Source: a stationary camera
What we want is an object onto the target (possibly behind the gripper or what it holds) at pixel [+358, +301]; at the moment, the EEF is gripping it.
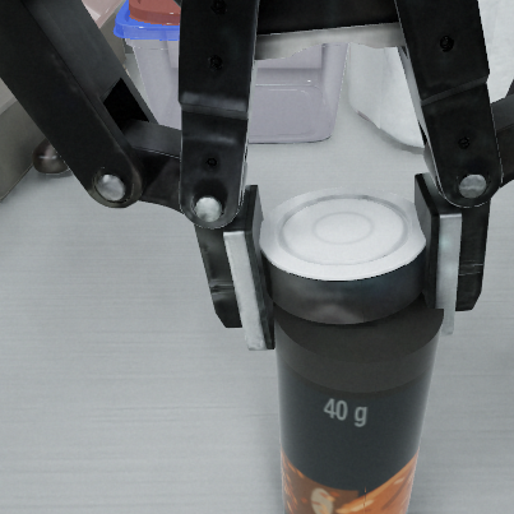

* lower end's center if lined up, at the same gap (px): (358,295)
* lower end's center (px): (344,271)
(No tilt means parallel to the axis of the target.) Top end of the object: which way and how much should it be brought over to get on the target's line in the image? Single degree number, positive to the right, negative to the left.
4.5°
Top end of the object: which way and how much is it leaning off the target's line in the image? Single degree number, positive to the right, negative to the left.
-4.5°
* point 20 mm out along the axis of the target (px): (362,230)
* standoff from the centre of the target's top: 1.9 mm
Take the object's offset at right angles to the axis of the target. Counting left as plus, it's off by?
3.6 mm
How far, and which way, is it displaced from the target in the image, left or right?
3.6 mm left
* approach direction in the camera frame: [-0.01, 0.80, 0.60]
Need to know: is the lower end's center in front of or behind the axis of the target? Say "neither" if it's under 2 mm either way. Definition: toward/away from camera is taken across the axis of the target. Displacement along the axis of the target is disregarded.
behind
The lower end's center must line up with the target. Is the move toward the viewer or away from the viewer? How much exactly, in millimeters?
9.4 mm toward
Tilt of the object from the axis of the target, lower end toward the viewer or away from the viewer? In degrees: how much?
0.8 deg toward
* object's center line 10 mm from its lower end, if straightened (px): (346,237)
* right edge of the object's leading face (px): (427,270)
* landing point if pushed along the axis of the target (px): (344,277)
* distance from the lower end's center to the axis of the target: 10.1 mm
